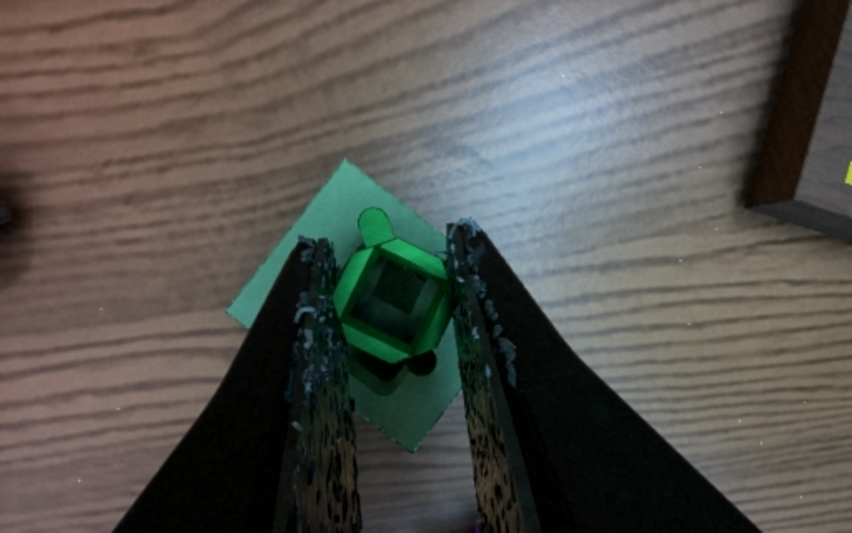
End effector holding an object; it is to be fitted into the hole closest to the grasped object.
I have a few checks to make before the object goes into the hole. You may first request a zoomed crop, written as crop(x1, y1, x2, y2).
crop(230, 80, 630, 480)
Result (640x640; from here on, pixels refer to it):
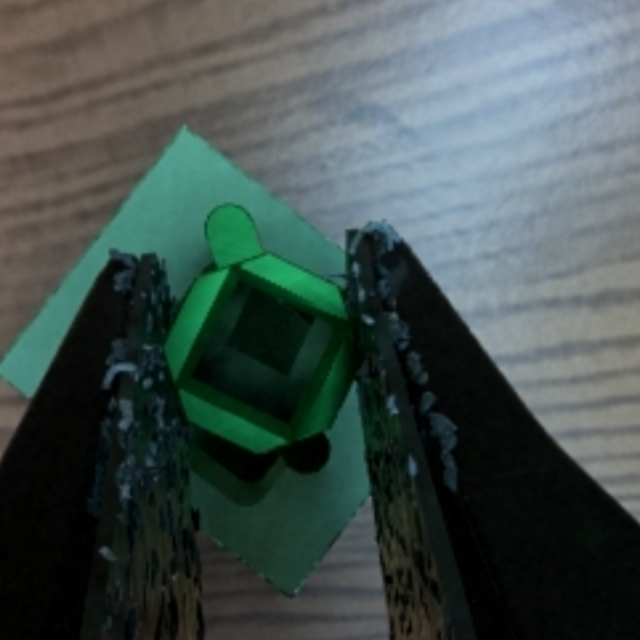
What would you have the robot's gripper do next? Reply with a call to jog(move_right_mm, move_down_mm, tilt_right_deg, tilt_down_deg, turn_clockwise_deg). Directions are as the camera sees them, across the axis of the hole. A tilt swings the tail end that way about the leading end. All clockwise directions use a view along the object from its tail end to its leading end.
jog(-5.9, 8.5, 1, -1, 12)
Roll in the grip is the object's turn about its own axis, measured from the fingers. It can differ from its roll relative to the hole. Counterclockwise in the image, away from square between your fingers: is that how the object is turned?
No
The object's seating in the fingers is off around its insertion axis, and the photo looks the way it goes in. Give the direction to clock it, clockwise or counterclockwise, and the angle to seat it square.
counterclockwise, 32°
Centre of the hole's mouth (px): [233, 383]
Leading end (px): [271, 328]
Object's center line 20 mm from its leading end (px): [268, 336]
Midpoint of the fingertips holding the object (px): [257, 272]
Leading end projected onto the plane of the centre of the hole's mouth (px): [271, 328]
